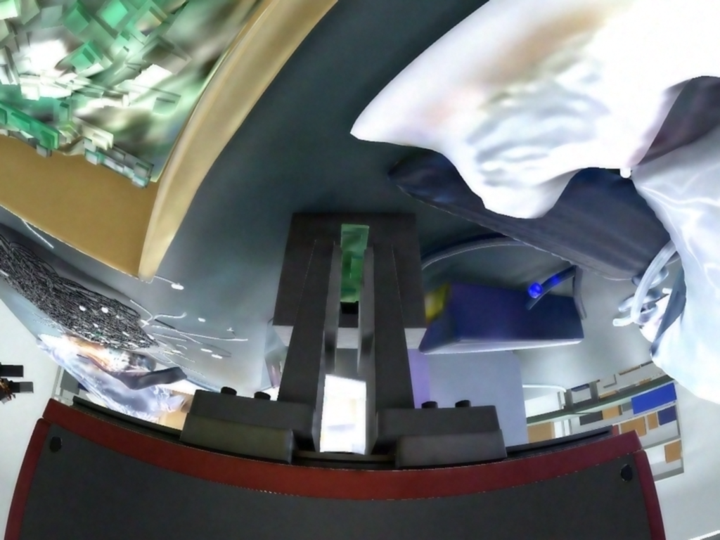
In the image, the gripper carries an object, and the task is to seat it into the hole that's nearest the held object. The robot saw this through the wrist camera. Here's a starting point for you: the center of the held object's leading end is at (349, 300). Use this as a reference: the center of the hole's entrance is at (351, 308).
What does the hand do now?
Tilt the object's back end 6° left and 8° closer to the camera, pivoting on its leading end. Move the object 3.3 mm farther from the camera. Then push it straight in.
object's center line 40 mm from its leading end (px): (355, 227)
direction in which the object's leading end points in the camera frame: [-0.07, 0.66, 0.75]
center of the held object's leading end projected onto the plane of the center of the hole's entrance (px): (350, 315)
